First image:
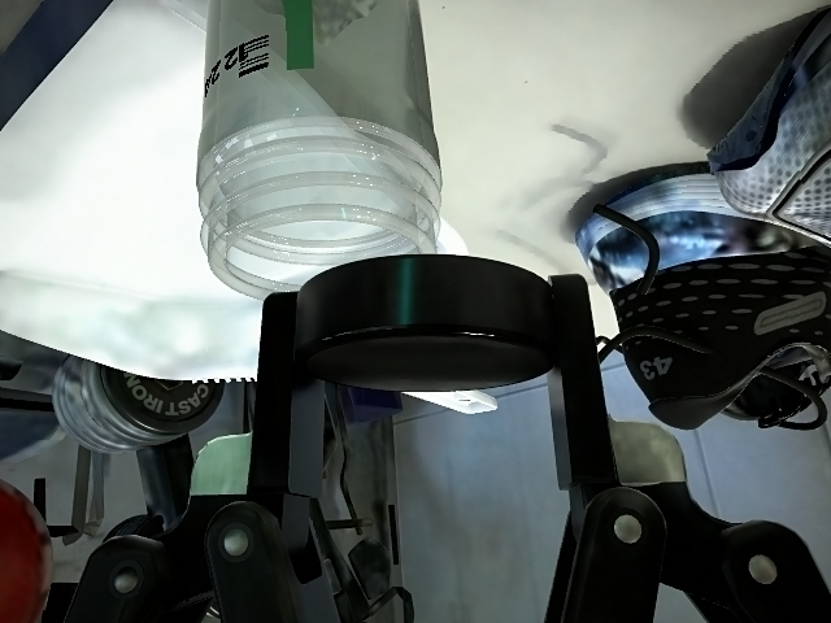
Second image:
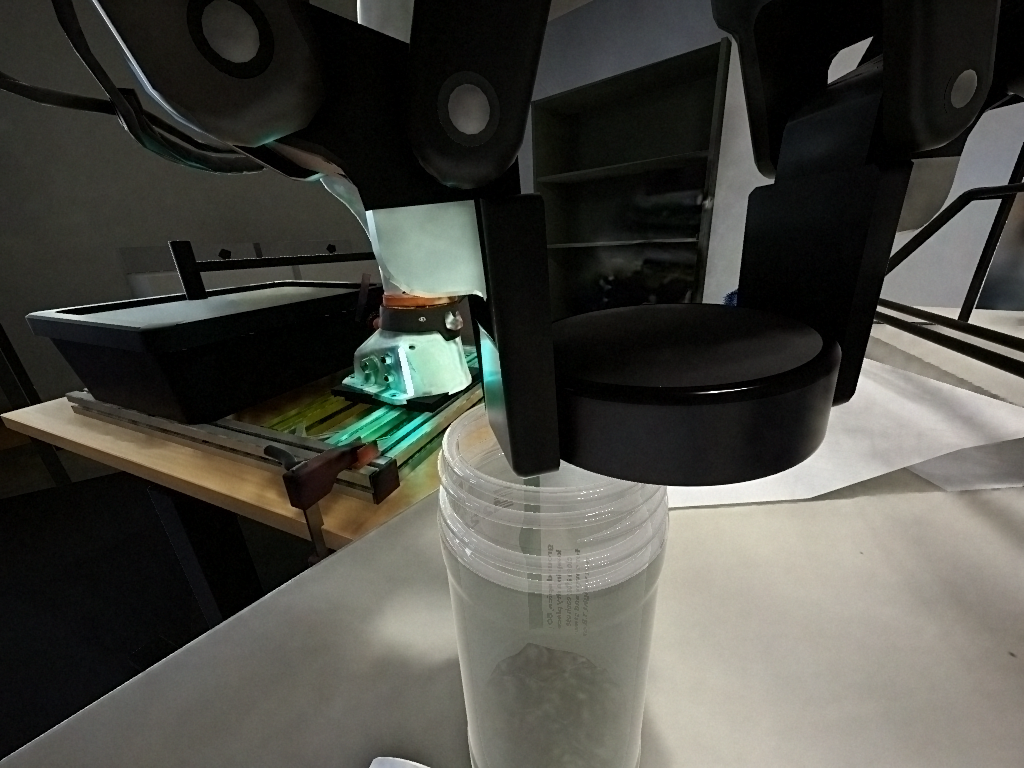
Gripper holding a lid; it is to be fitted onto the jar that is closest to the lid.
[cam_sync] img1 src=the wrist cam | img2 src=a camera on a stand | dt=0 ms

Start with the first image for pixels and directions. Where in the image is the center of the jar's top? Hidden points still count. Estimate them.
(325, 269)

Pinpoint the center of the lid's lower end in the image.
(425, 304)

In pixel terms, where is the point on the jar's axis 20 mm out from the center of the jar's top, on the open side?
(328, 370)

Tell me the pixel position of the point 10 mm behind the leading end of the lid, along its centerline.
(426, 353)

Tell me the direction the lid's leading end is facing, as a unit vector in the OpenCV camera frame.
[0.00, -0.95, 0.32]

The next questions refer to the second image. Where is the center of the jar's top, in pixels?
(549, 429)

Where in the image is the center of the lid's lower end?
(654, 401)

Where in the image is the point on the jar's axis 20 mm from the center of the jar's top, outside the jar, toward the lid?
(548, 331)

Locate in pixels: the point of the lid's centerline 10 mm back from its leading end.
(655, 350)

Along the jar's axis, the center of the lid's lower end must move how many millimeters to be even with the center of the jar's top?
6.6 mm

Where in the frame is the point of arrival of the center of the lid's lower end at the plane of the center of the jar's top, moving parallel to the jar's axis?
(651, 433)

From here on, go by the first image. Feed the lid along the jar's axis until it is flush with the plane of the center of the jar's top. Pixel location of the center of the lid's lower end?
(423, 273)

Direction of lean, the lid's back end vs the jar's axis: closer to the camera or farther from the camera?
farther

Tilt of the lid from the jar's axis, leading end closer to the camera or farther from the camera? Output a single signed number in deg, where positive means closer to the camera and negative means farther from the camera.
2

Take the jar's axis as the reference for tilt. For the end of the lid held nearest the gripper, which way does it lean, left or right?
left

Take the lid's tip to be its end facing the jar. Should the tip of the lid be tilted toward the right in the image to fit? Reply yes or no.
no

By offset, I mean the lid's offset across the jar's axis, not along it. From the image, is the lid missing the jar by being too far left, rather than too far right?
No

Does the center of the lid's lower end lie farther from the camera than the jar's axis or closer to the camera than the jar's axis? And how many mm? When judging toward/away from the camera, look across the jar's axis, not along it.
farther, 4.9 mm

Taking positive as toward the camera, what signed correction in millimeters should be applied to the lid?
+4.9 mm

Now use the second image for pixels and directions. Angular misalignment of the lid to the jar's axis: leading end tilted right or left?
right

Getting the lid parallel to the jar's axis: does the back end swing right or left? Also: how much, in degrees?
right, 4°
